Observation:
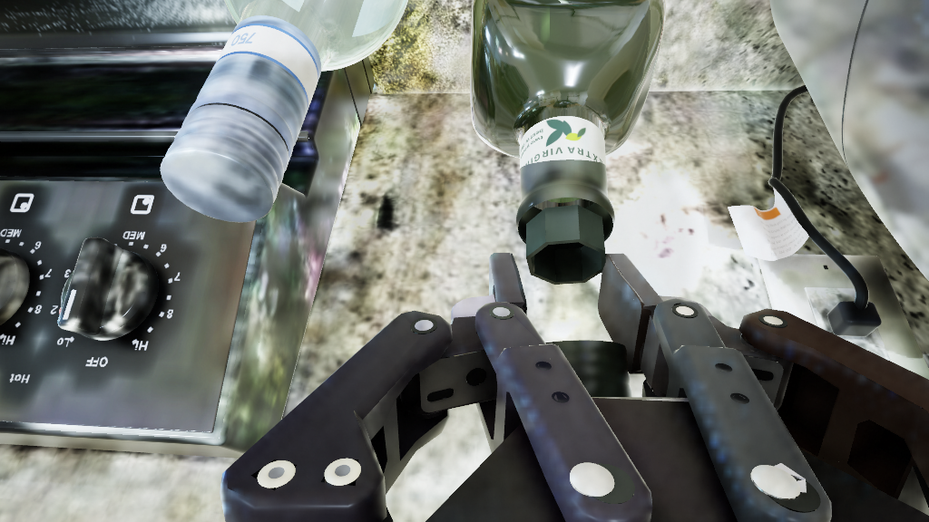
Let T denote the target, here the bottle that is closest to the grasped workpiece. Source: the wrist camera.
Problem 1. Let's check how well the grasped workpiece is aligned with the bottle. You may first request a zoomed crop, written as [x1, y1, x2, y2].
[480, 180, 740, 440]
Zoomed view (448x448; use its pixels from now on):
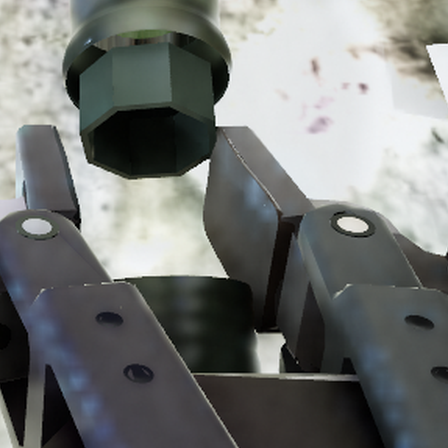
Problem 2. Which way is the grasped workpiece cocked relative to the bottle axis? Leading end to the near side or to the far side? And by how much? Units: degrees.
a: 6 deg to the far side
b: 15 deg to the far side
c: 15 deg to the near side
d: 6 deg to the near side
c
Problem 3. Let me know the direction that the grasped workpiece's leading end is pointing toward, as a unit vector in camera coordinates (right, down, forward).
[-0.01, -0.94, 0.34]
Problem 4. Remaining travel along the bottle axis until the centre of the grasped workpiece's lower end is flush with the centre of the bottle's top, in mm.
30 mm
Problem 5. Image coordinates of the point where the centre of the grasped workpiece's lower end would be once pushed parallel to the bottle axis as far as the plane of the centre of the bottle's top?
[147, 144]
